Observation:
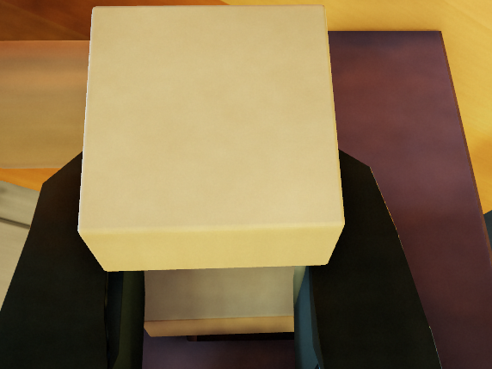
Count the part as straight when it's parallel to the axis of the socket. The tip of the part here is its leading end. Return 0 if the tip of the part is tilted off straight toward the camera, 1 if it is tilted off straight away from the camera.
1
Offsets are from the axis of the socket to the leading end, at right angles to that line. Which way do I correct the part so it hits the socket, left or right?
right
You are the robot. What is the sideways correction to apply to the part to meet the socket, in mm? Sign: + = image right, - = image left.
+7.6 mm
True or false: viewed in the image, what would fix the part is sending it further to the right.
True
